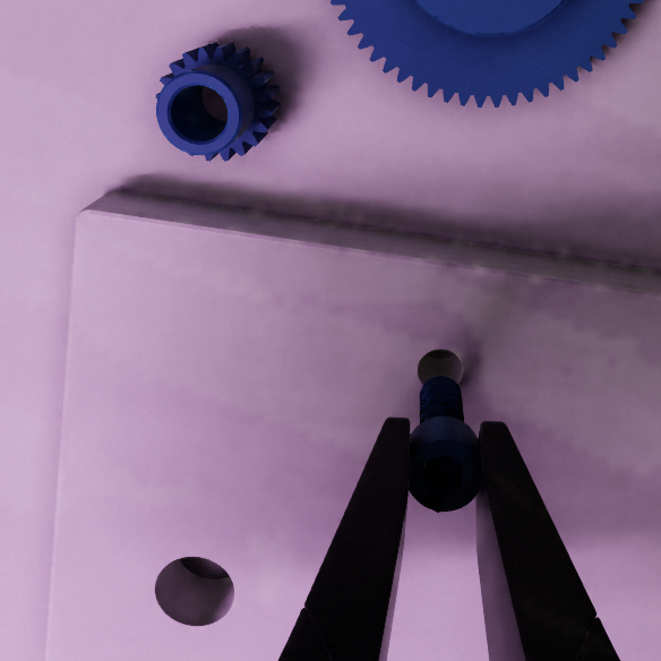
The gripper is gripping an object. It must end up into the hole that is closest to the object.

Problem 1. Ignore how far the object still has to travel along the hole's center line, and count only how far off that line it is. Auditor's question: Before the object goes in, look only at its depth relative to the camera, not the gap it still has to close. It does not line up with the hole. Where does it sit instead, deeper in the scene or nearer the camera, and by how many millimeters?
Deeper in the scene, 3.0 mm
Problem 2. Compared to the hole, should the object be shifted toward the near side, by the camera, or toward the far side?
Toward the near side, 3.0 mm.
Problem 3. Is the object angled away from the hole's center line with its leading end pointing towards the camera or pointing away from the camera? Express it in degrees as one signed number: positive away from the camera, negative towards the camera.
+3
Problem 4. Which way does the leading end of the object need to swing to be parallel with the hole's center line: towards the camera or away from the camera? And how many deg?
towards, 3 deg
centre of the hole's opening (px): (440, 370)
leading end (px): (440, 394)
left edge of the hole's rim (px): (417, 371)
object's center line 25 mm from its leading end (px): (442, 464)
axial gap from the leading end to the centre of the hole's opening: 4.0 mm
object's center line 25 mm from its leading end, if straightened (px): (441, 471)
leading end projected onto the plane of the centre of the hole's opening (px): (440, 384)
